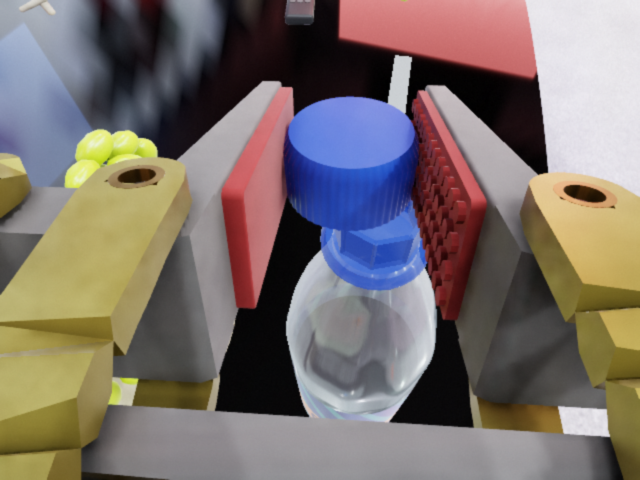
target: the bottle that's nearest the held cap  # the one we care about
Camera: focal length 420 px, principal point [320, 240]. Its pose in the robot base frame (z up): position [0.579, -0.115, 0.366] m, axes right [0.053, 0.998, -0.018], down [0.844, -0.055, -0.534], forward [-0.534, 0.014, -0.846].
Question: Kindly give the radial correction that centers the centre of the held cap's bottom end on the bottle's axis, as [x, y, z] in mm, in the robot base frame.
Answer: [1.1, 8.6, 0.0]

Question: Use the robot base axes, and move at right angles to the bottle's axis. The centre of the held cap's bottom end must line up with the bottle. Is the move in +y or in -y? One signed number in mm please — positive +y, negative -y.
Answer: 8.6
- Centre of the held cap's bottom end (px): [348, 185]
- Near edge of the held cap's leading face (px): [341, 231]
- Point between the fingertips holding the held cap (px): [350, 134]

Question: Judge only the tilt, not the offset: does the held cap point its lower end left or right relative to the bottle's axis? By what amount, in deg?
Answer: Right, 2°
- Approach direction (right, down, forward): [0.02, 0.53, 0.85]

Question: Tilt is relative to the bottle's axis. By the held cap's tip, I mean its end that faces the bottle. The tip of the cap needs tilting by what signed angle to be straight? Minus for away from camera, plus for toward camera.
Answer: -10°

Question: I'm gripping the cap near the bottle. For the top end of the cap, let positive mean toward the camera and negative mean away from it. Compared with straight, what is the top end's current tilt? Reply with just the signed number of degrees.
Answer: -10
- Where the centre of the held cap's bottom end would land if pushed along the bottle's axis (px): [347, 202]
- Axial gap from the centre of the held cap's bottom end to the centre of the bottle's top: 6.8 mm
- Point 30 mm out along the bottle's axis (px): [397, 112]
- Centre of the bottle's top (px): [381, 204]
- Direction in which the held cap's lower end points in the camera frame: [0.02, 0.67, 0.74]
